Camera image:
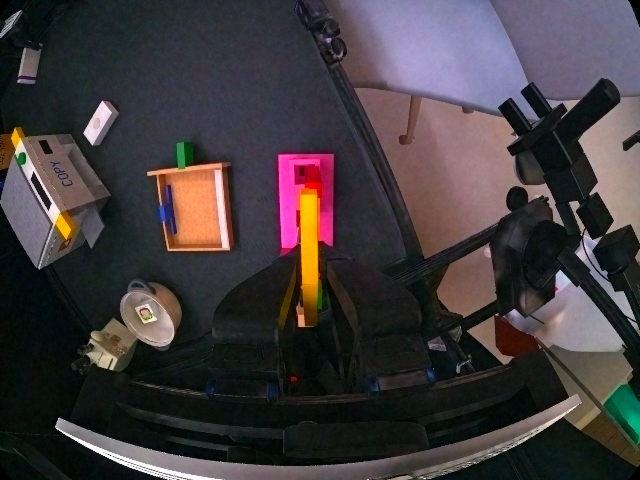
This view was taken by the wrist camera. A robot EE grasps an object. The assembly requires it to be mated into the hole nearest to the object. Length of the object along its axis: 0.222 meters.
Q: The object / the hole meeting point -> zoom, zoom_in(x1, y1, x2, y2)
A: zoom_in(250, 120, 350, 220)
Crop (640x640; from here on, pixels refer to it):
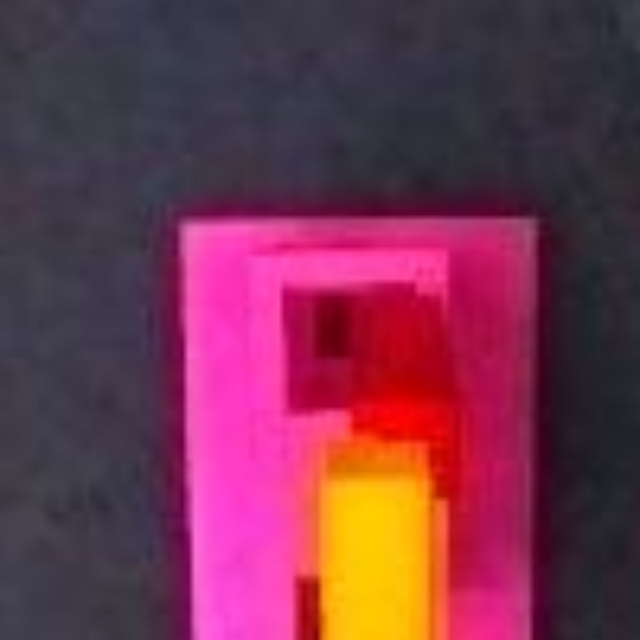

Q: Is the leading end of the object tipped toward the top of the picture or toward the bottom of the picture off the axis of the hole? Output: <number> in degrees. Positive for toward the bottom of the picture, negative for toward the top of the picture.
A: -11

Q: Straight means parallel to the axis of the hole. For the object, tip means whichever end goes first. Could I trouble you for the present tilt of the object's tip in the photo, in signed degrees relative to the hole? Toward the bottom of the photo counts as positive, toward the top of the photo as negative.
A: -11°

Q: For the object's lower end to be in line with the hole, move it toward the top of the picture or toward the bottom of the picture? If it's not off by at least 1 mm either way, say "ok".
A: Down

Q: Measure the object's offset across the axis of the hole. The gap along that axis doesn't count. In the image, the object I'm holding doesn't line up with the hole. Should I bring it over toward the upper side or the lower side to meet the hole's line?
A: lower

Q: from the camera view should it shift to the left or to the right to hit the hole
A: to the left

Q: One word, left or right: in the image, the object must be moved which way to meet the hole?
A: left

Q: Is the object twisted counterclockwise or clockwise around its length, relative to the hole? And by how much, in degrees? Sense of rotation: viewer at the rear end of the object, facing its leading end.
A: 0°
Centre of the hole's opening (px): (349, 349)
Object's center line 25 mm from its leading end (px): (399, 379)
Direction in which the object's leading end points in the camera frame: [-0.05, -0.49, 0.87]
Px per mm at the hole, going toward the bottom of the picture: 5.7

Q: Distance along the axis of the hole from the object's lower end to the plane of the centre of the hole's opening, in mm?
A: Can't tell exactly from nearly end-on: probably 0 to 10 mm. A side view would help.
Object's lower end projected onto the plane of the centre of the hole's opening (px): (396, 336)
